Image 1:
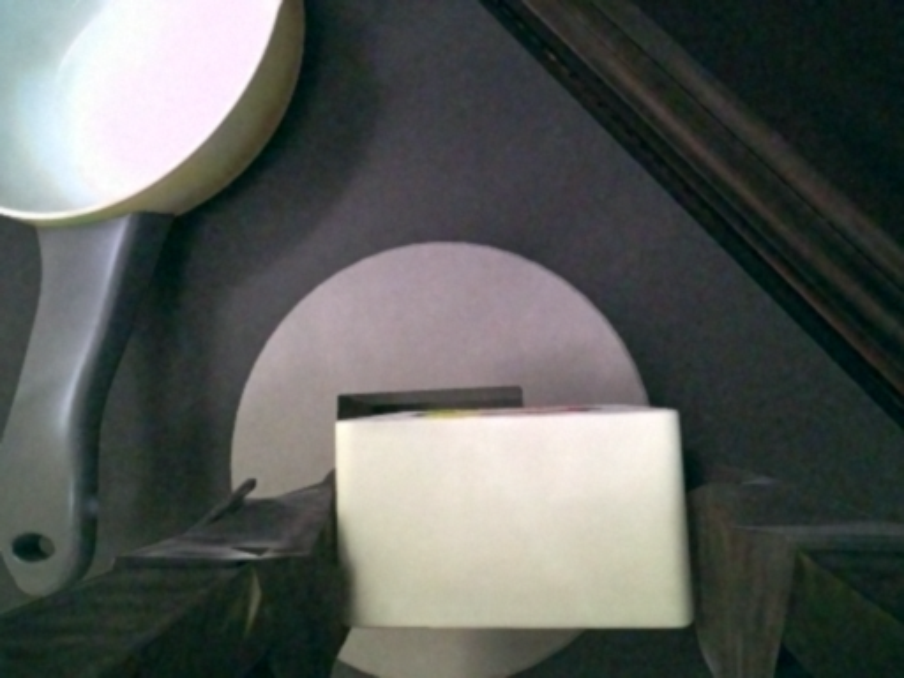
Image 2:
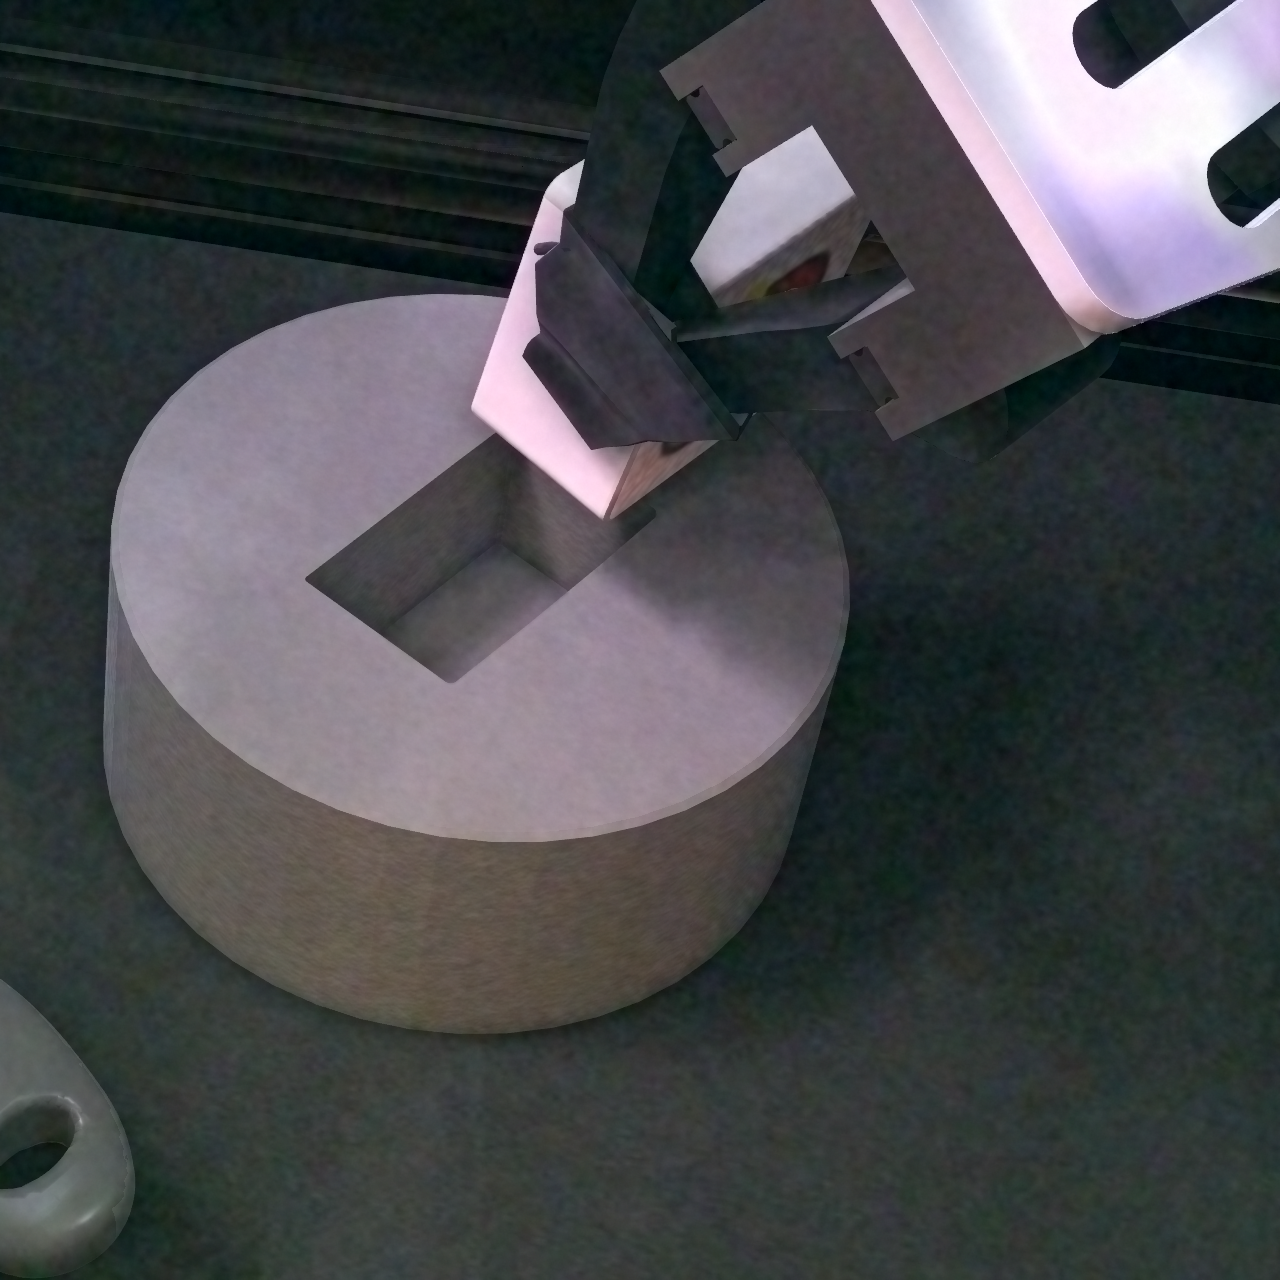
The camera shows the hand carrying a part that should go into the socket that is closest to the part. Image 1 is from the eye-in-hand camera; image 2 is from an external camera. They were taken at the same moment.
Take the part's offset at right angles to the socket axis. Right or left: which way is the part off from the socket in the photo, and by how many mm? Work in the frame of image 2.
Right, 14 mm
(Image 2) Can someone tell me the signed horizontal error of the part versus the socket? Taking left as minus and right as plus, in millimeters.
+14 mm
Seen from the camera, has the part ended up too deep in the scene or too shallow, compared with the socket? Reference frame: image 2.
Too deep
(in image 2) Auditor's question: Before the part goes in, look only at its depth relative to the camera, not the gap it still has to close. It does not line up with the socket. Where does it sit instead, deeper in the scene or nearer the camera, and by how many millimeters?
Deeper in the scene, 13 mm
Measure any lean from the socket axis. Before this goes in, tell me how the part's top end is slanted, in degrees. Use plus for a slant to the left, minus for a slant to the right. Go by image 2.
-8.6°
